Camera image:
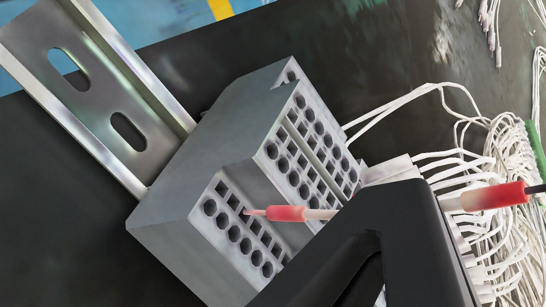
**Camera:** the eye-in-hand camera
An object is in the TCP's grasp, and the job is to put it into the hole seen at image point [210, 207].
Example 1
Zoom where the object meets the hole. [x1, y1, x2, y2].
[120, 117, 310, 307]
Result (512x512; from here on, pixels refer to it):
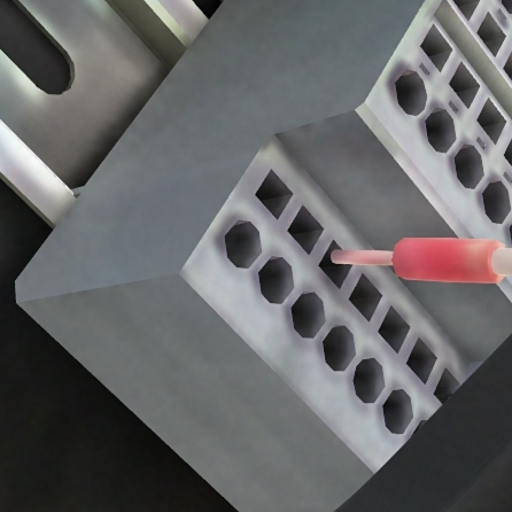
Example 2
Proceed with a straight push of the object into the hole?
No. Swing the object's back end 3.0 deg up in the image and 2.8 deg away from the camera, pivoting on its leading end. Shift the object 3 mm up in the image and 10 mm towards the camera. Then guide it straight in.
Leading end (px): (334, 257)
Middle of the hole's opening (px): (242, 243)
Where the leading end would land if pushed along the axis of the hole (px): (323, 259)
